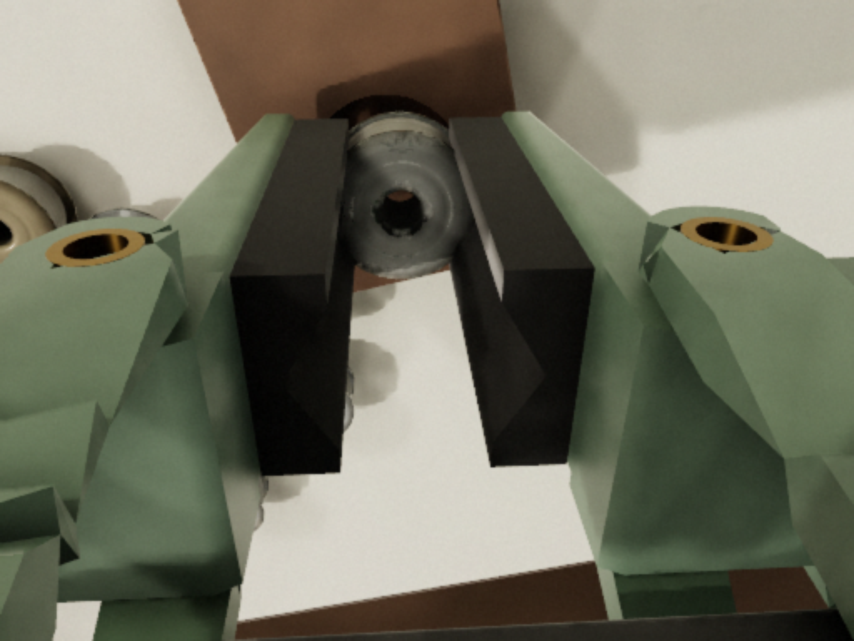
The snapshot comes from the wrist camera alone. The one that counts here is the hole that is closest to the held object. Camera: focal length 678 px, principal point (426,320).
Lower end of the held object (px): (399,182)
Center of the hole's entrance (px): (386,170)
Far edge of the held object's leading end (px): (404,247)
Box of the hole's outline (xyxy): [310, 94, 461, 237]
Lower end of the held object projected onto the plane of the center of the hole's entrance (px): (398,166)
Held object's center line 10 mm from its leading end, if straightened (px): (402,211)
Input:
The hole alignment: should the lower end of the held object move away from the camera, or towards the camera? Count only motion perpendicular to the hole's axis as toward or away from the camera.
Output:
Away
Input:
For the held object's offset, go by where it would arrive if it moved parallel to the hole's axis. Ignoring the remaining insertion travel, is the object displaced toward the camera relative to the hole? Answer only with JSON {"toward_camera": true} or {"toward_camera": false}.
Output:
{"toward_camera": true}
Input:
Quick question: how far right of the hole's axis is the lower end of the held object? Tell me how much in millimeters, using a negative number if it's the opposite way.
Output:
1.9
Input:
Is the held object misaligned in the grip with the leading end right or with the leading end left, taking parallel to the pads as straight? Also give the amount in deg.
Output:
0°
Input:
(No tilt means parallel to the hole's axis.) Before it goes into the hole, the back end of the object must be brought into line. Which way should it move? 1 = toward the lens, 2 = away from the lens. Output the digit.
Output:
2
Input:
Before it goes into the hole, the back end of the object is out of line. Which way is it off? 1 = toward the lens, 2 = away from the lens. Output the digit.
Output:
1
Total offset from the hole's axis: 2.0 mm
